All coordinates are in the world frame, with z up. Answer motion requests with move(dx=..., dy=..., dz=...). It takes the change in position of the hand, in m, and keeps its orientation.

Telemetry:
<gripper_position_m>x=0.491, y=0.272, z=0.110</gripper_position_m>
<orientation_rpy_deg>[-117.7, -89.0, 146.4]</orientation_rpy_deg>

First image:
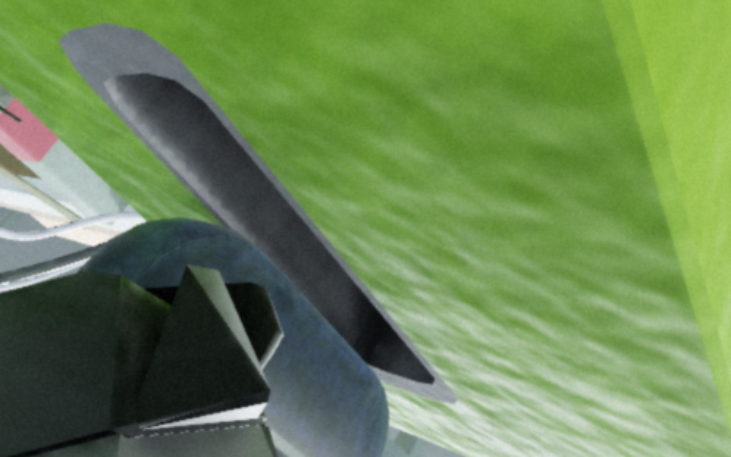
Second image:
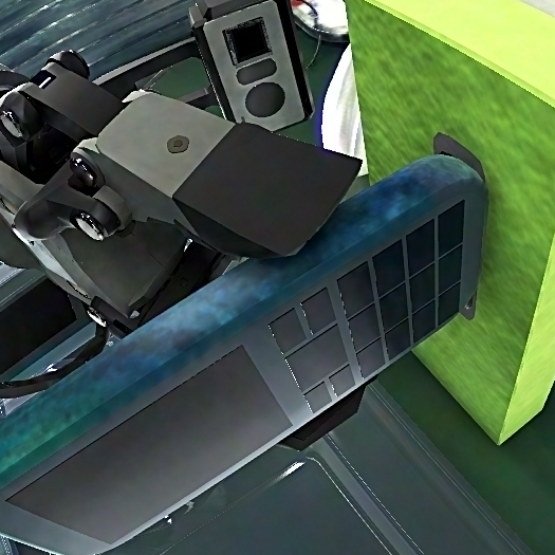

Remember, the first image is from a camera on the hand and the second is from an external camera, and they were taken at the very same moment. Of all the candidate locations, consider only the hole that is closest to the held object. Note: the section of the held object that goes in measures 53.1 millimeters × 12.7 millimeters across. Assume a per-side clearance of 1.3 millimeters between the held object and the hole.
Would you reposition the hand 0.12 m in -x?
move(dx=-0.120, dy=0.000, dz=0.000)
